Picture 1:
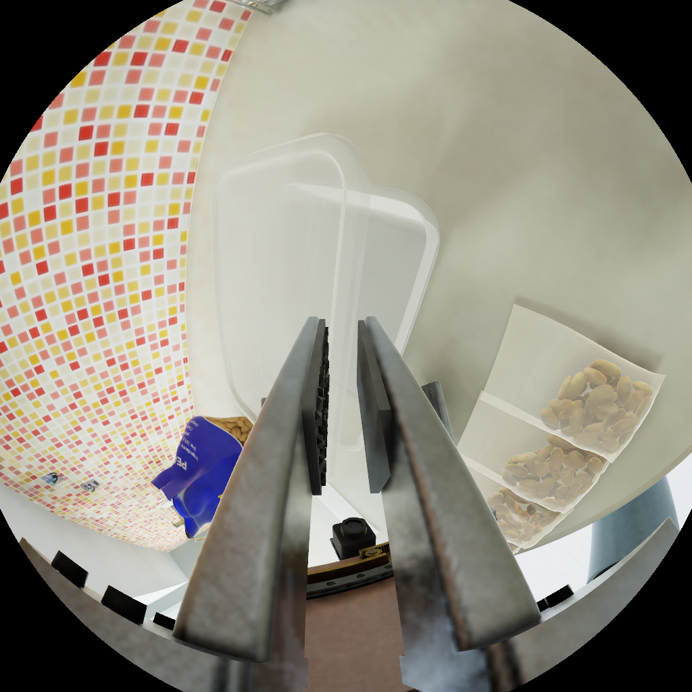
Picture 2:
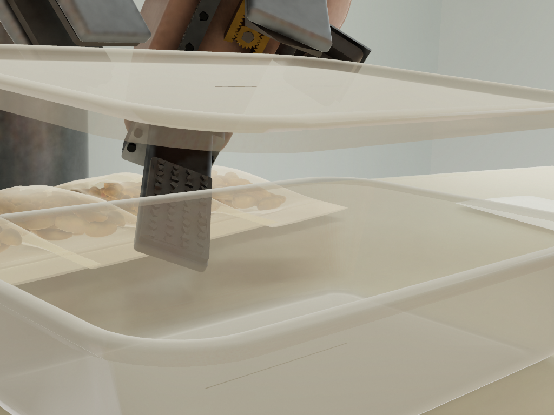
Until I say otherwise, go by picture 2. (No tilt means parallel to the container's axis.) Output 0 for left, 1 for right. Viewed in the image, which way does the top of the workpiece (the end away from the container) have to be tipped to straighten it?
0
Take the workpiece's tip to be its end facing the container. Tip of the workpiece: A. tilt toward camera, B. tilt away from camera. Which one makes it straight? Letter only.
A
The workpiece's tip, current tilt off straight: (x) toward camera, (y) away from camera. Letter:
y
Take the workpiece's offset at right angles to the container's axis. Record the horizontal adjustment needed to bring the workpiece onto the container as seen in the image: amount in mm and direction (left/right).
3.4 mm right
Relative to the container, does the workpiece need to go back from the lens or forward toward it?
Back from the lens, 7.7 mm.
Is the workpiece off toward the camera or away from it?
toward
